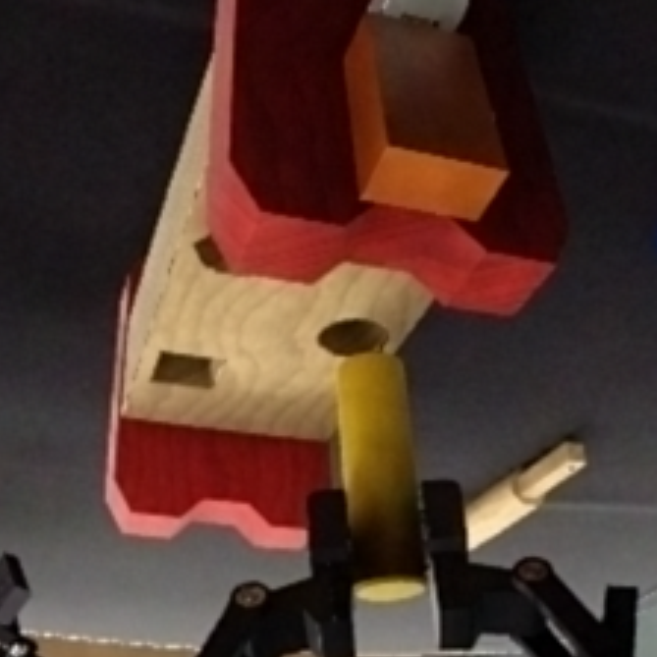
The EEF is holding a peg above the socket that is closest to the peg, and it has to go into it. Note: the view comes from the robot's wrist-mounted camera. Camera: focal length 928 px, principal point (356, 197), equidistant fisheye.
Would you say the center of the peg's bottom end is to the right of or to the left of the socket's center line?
Right
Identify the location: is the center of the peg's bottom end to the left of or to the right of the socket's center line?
Right
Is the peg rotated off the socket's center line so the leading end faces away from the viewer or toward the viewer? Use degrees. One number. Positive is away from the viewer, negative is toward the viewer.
-0.6
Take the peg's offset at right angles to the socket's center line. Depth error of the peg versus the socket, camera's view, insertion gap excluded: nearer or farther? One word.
farther
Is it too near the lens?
No
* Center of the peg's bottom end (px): (369, 365)
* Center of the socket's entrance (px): (352, 338)
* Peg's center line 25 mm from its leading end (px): (378, 464)
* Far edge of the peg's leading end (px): (370, 381)
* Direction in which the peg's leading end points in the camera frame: [-0.07, -0.76, 0.64]
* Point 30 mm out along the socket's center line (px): (361, 455)
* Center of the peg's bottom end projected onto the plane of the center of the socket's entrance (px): (367, 343)
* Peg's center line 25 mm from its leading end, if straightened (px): (378, 464)
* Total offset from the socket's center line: 4.5 mm
